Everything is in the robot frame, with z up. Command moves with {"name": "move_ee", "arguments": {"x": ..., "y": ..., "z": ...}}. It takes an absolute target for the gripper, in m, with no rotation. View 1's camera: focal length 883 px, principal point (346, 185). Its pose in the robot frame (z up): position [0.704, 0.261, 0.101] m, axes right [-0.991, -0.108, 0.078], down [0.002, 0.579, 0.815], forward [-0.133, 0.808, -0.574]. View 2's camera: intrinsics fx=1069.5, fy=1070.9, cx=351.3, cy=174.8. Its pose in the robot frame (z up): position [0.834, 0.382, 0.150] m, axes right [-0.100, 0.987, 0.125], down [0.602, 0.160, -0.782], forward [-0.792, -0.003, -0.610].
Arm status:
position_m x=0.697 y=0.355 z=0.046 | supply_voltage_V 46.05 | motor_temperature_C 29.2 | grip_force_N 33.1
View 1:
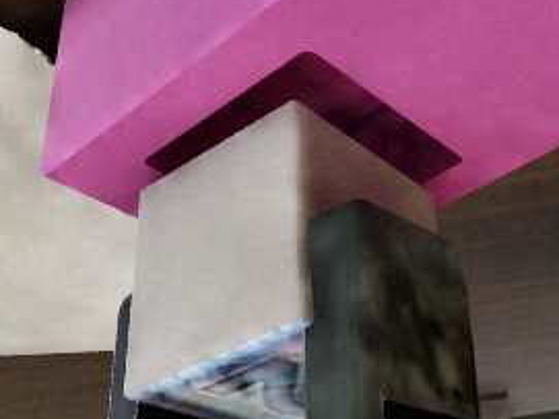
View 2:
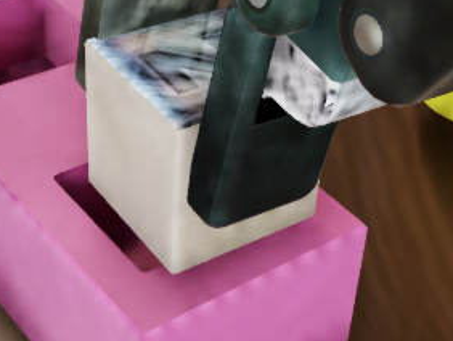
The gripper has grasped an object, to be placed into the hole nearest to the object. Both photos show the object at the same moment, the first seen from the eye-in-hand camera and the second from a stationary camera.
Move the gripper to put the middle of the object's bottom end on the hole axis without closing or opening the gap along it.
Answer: {"name": "move_ee", "arguments": {"x": 0.695, "y": 0.350, "z": 0.046}}
